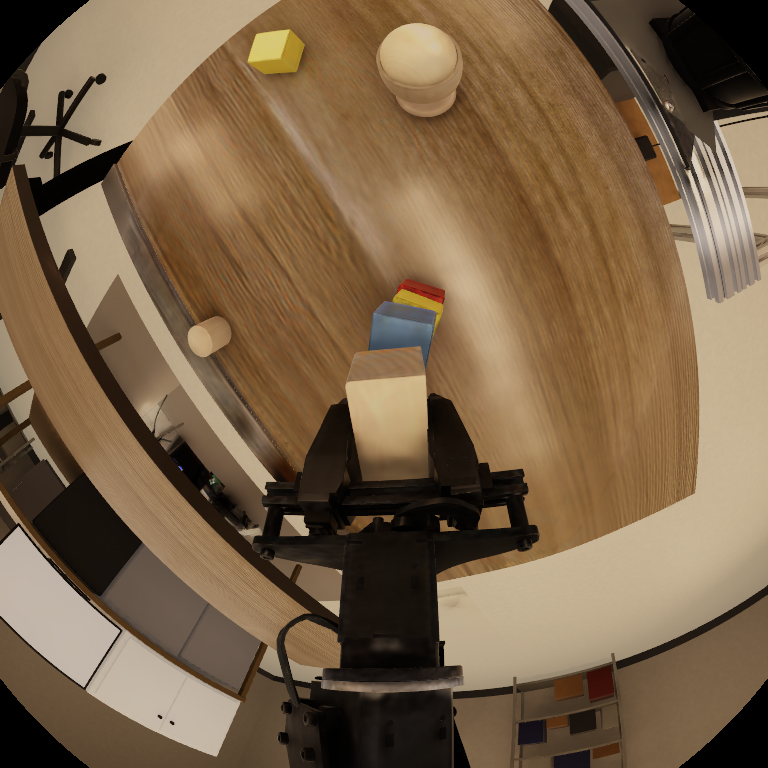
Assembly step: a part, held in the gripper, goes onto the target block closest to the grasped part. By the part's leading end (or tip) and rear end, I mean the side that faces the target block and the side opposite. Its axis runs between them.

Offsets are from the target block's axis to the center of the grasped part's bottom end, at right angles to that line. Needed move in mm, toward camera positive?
8 mm
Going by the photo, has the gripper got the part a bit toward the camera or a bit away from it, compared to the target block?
A bit away from the camera, 8 mm.
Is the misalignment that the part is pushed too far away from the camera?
Yes
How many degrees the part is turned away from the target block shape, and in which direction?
14° counterclockwise
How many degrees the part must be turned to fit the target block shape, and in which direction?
14° clockwise
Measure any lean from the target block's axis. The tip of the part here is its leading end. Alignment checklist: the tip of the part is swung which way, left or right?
left
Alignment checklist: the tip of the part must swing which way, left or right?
right
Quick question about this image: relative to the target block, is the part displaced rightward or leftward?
It's displaced rightward.
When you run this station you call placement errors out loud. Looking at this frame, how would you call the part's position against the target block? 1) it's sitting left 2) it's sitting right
2
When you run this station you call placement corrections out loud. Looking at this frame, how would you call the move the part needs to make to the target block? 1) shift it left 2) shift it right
1
